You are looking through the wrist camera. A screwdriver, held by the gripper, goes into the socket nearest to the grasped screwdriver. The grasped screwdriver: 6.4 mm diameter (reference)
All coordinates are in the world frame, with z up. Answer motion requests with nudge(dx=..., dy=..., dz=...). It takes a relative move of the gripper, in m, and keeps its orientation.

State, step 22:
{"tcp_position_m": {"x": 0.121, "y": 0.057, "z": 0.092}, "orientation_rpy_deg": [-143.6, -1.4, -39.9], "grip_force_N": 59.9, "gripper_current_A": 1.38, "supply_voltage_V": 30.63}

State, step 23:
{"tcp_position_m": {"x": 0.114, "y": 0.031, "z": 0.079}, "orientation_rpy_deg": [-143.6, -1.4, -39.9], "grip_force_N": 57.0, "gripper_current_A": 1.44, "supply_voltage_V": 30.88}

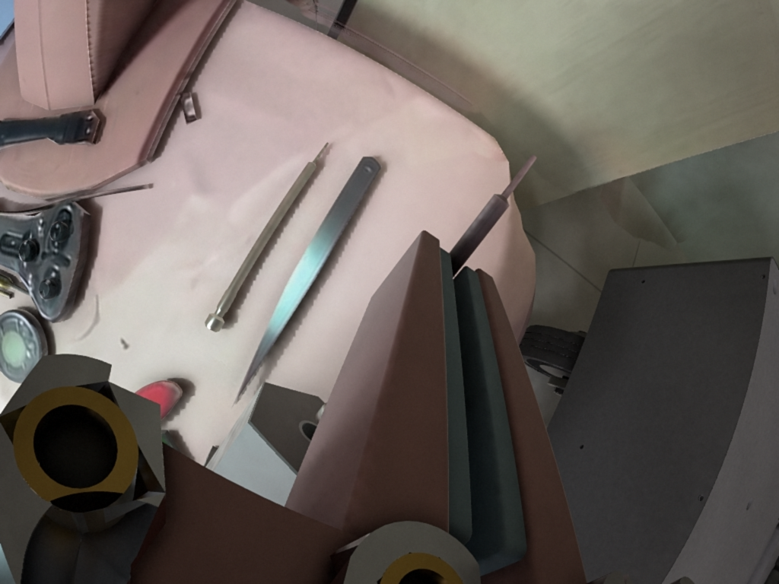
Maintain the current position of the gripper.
nudge(dx=0.000, dy=0.000, dz=0.000)
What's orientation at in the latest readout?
[-143.6, -1.4, -39.9]
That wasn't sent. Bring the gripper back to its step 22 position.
nudge(dx=0.007, dy=0.026, dz=0.013)
